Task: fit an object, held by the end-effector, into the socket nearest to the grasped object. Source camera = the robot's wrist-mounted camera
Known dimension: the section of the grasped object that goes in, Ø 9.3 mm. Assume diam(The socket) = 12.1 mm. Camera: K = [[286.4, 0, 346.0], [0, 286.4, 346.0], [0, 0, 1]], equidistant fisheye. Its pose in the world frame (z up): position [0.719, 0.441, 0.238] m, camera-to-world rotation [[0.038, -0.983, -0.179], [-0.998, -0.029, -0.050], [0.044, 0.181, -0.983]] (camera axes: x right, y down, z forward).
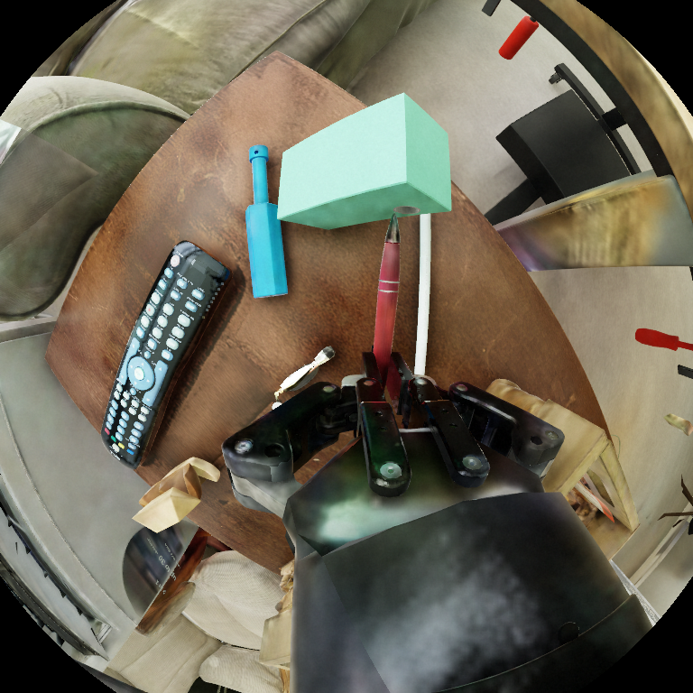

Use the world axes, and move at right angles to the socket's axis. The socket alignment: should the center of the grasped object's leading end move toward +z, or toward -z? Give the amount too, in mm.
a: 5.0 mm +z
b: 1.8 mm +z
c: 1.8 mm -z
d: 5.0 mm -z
a

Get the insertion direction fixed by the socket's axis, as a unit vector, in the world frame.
[1.00, 0.00, 0.00]

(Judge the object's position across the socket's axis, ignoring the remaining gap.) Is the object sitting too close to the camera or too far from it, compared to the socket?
Too far

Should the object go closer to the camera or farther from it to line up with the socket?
Closer

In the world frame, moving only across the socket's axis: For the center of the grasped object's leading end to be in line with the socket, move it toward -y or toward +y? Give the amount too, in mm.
5.2 mm -y

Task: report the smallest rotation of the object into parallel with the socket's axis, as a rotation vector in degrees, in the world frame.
[0, 12, 0]

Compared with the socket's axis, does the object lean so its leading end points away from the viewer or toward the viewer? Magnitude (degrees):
11.5 degrees toward

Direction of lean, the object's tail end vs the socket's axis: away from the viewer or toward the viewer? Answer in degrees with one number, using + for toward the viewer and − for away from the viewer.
-11.5

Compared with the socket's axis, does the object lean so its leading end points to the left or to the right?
Right

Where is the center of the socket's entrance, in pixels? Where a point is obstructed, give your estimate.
[406, 210]

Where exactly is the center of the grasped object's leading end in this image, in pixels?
[394, 211]

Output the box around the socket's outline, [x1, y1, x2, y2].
[394, 206, 418, 213]

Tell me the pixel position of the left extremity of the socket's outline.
[394, 209]

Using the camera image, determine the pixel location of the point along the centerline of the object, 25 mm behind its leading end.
[391, 258]

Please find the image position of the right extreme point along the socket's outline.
[418, 210]

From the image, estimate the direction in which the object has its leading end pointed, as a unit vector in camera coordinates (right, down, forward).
[0.05, -0.92, -0.38]

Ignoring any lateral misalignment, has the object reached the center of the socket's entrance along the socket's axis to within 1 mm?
Yes

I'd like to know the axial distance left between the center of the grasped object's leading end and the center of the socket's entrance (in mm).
0.1

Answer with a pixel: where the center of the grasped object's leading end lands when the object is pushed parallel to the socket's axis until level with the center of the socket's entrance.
[394, 211]
